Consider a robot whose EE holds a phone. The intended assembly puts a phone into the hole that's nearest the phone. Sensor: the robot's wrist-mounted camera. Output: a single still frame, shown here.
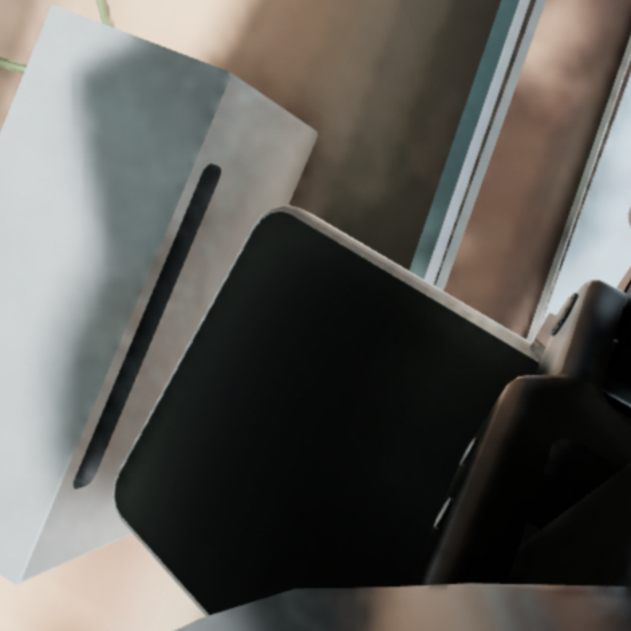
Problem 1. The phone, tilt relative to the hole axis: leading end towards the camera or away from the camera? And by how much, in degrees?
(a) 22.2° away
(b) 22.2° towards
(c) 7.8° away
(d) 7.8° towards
a

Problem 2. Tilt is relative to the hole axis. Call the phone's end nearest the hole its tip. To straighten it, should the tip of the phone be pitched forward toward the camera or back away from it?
The tip should be pitched forward toward the camera.

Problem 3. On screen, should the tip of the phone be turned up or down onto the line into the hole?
down

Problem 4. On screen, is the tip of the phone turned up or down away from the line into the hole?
up

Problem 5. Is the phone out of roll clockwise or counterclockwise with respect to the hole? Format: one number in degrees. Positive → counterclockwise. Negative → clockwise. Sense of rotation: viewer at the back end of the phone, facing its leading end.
-1.7

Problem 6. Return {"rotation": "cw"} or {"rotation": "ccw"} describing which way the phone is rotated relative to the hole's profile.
{"rotation": "cw"}
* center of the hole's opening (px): [147, 328]
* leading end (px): [194, 351]
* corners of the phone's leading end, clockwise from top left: [259, 205], [283, 217], [133, 489], [105, 486]
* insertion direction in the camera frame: [-0.85, -0.38, 0.36]
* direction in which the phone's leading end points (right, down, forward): [-0.60, -0.40, 0.69]
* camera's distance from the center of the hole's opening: 21.7 cm
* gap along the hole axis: 12.0 mm
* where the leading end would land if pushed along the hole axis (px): [147, 328]
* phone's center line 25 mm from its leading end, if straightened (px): [299, 404]
